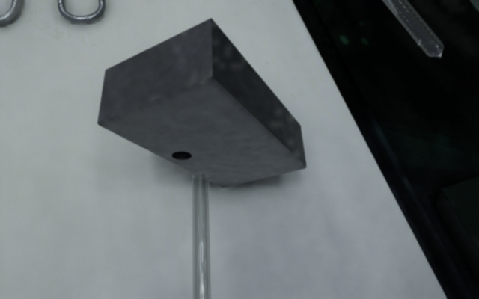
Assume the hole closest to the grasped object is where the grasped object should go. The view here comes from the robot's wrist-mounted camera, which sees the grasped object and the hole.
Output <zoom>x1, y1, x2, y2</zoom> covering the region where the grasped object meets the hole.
<zoom>130, 120, 260, 250</zoom>
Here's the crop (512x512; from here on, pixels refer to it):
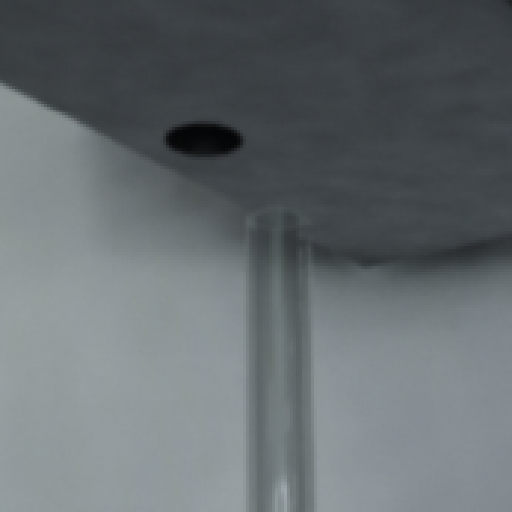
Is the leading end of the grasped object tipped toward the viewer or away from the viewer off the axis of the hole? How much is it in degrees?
0°
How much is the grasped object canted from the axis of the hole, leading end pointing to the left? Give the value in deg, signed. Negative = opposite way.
+1
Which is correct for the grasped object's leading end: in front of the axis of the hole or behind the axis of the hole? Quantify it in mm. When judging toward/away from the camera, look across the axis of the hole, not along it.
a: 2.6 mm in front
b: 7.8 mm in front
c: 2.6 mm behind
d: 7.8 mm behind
c
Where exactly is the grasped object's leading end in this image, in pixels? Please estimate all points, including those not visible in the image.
[276, 218]
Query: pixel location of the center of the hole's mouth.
[203, 140]
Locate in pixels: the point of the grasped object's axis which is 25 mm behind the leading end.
[279, 457]
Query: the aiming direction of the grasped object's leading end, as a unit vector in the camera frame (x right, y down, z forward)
[-0.06, -0.90, 0.43]
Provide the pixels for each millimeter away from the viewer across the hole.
4.0
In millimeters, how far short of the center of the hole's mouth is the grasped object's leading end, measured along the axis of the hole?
7.8 mm
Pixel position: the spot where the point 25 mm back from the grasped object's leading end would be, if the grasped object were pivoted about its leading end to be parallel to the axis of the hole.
[276, 457]
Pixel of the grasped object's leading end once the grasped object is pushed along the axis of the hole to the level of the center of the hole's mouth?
[276, 151]
